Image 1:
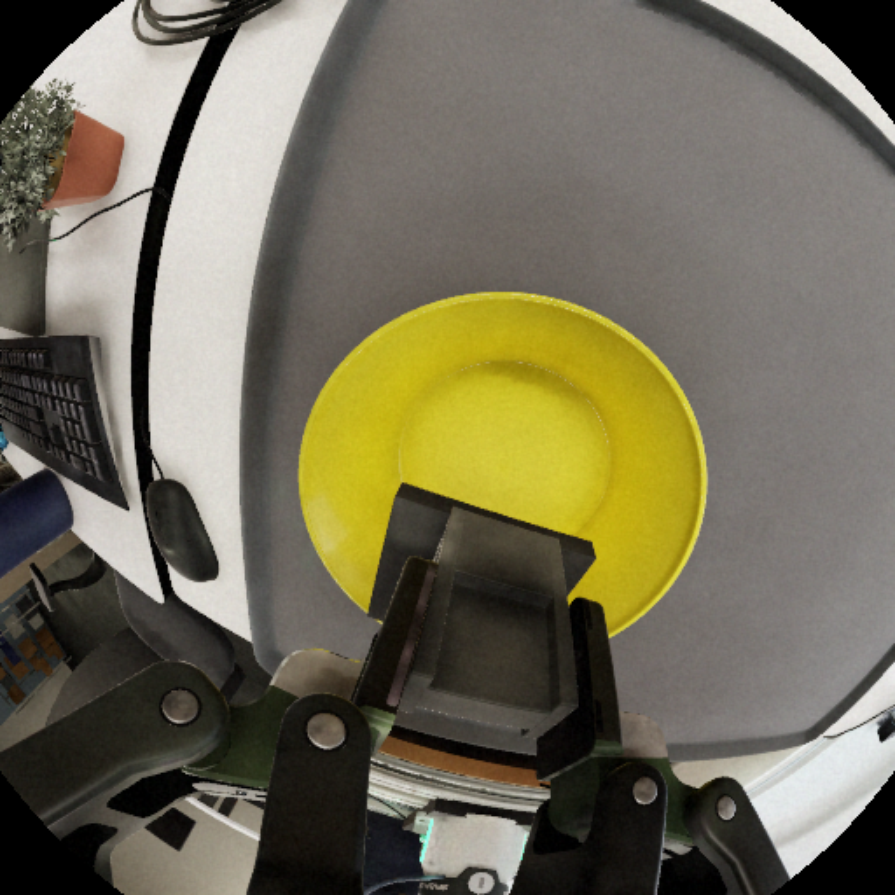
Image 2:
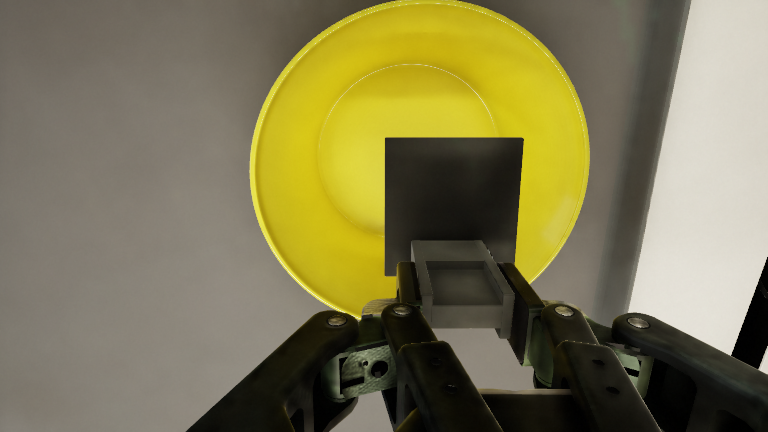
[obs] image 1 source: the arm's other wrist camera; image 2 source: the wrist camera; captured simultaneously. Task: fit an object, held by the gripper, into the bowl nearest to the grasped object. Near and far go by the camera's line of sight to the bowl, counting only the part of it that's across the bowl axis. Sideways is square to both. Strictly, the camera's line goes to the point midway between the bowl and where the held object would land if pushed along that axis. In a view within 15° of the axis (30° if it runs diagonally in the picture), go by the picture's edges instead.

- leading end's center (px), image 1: x=467, y=584
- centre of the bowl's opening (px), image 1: x=498, y=526
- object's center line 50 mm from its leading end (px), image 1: x=444, y=725
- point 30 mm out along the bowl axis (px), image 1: x=494, y=572
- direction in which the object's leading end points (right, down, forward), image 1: [0.14, -0.41, 0.90]
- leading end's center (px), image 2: x=450, y=206
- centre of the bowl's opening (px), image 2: x=422, y=187
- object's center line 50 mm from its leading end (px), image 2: x=473, y=250
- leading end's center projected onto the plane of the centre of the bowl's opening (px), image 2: x=436, y=182
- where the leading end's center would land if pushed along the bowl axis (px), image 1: x=479, y=525
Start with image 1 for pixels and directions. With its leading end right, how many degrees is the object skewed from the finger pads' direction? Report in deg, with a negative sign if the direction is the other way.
0
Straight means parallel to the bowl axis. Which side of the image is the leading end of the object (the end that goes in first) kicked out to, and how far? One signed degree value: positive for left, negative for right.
2°
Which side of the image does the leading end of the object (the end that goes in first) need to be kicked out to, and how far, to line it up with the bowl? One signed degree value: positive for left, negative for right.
-2°
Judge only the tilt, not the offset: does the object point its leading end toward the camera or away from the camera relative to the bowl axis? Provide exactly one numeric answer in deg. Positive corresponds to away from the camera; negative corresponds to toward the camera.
-4
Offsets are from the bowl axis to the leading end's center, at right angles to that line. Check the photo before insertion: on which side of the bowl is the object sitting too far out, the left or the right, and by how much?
The left, 7.9 mm
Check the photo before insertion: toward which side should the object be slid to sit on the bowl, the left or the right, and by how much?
The right, 7.9 mm
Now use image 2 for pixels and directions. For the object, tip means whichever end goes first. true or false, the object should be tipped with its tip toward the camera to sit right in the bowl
true
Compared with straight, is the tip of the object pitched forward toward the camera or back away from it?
The tip is pitched back away from the camera.
